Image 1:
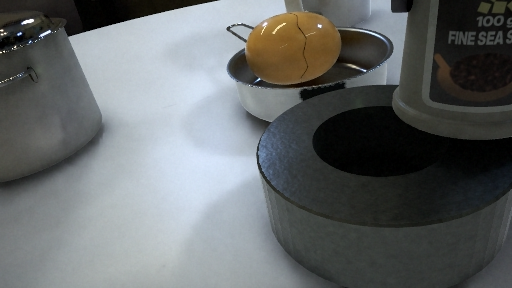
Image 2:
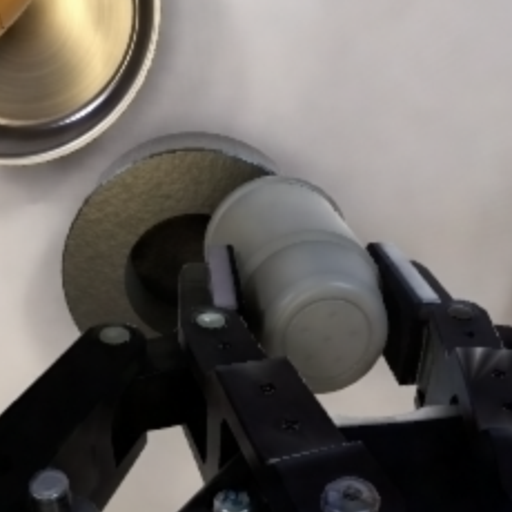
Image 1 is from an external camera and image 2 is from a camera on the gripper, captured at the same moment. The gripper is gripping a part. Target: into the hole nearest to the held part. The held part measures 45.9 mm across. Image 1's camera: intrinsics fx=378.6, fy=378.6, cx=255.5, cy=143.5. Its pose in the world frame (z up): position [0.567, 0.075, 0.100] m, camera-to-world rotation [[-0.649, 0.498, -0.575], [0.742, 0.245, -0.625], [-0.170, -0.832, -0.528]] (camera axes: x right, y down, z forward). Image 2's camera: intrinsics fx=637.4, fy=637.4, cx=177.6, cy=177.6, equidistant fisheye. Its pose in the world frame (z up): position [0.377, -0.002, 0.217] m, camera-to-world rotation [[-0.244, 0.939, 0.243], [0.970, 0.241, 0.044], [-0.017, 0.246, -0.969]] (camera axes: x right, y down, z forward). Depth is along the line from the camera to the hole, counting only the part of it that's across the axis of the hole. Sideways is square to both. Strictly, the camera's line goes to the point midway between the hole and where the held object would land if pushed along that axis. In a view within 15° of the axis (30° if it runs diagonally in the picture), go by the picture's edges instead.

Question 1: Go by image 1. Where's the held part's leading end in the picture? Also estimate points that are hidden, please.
(461, 109)

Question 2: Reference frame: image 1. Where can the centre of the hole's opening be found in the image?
(376, 136)

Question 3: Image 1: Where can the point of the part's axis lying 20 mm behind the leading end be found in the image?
(470, 53)

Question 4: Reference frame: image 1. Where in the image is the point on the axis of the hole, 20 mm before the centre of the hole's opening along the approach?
(376, 86)

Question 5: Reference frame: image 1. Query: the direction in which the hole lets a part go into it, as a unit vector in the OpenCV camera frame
[0.17, 0.83, 0.53]

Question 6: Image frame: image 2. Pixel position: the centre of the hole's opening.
(194, 280)

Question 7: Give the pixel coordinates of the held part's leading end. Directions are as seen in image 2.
(276, 245)

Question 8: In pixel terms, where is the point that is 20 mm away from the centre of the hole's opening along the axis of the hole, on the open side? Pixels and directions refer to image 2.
(194, 306)

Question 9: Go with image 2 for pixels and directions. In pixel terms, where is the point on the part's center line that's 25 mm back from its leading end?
(289, 270)

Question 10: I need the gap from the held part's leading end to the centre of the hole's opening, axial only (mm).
5.6

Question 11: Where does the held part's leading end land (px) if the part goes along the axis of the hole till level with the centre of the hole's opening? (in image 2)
(273, 239)

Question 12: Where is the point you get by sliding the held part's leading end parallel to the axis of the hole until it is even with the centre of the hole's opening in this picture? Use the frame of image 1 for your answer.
(459, 122)

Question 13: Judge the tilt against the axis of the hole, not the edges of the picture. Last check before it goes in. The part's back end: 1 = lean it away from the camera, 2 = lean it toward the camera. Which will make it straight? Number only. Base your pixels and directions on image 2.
1

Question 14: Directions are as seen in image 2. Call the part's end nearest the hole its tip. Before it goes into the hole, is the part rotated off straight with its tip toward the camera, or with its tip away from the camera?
It's rotated with its tip away from the camera.

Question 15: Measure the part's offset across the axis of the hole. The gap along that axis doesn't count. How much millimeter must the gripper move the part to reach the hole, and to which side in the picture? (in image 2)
28.1 mm to the left

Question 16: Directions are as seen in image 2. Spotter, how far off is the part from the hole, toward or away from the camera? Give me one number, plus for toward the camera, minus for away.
+9.3 mm

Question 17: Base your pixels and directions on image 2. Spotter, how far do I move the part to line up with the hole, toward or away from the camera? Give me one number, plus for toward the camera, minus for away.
-9.3 mm

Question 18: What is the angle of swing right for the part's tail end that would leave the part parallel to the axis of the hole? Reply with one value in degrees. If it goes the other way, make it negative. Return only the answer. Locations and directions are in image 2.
-2

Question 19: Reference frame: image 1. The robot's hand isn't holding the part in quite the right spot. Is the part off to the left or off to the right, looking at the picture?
It's off to the right.

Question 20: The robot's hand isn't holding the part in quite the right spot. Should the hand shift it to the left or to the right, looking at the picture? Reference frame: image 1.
It should shift it to the left.
